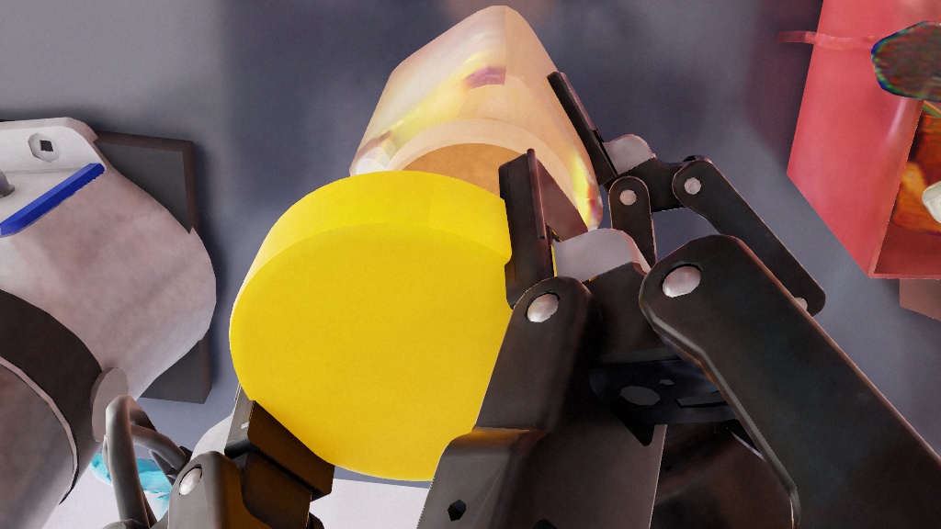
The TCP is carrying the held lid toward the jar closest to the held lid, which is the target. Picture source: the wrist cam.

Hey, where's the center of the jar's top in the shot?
(474, 238)

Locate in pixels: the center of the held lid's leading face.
(411, 311)

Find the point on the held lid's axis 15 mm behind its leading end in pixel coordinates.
(401, 366)

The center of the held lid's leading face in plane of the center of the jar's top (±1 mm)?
no

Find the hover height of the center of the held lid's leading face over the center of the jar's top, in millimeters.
53.8 mm

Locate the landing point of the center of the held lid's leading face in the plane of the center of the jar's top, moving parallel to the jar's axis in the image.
(435, 191)

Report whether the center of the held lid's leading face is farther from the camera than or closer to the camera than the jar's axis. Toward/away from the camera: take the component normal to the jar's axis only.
closer

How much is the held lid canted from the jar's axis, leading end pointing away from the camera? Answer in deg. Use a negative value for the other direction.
-5

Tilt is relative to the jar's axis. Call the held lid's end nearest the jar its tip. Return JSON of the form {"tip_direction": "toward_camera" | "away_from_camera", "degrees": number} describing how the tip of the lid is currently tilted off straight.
{"tip_direction": "toward_camera", "degrees": 5}
